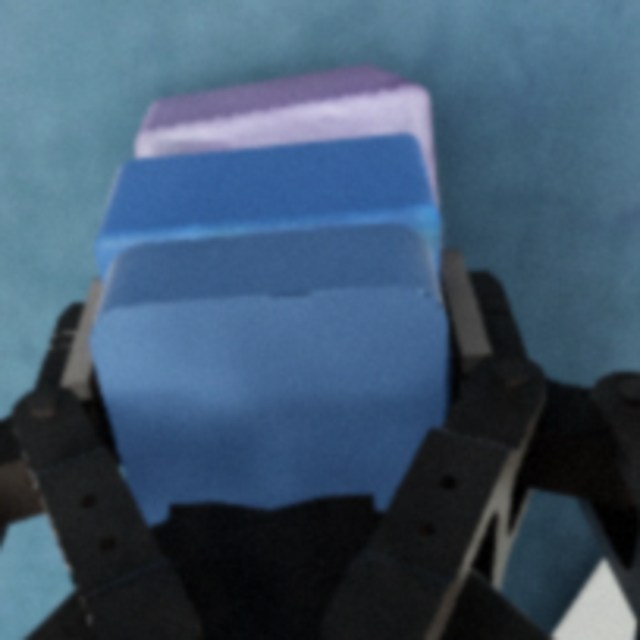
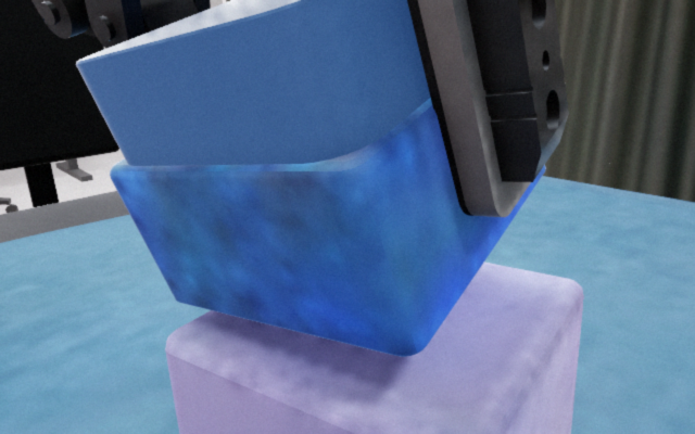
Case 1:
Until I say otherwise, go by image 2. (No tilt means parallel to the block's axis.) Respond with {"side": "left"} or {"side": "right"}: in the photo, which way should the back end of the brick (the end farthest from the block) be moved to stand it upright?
{"side": "right"}
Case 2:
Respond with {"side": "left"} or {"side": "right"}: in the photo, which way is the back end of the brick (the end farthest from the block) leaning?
{"side": "left"}
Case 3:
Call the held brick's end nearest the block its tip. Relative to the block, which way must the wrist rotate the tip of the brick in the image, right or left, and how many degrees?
Left, 14 degrees
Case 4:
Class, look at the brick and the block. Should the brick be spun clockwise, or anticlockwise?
anticlockwise
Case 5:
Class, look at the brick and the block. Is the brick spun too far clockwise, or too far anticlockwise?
clockwise
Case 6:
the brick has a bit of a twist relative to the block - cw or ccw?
cw
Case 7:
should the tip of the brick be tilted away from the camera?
no
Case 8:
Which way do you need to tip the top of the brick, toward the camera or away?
away
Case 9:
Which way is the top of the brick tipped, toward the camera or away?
toward
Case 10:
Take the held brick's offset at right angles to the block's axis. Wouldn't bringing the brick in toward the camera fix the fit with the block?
Yes
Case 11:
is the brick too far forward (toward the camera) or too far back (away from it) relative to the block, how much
too far back, 4.3 mm
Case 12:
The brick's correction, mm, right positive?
4.9 mm
